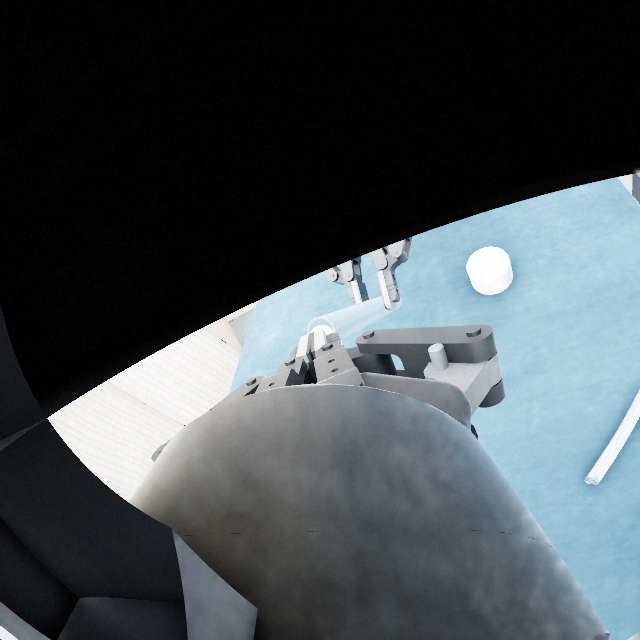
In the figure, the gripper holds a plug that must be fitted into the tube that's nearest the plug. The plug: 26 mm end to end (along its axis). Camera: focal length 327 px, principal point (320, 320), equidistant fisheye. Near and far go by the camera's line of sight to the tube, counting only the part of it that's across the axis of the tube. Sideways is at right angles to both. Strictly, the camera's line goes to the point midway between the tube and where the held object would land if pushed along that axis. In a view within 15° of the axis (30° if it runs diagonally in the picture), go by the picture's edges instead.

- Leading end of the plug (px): (322, 335)
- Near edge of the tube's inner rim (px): (332, 327)
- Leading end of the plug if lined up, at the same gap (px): (317, 334)
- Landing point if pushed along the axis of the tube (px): (326, 334)

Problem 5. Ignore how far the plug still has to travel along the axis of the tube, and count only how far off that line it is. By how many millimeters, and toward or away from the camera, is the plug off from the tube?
3 mm toward the camera.

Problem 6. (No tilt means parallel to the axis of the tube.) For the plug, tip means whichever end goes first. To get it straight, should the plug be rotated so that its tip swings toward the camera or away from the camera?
Toward the camera

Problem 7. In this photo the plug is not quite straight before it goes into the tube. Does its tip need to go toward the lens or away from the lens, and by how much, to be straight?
Toward the lens, 22°

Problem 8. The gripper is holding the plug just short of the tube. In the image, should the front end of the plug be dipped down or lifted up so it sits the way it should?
down

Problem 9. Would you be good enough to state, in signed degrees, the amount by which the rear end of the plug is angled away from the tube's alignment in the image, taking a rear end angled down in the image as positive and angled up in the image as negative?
+17°
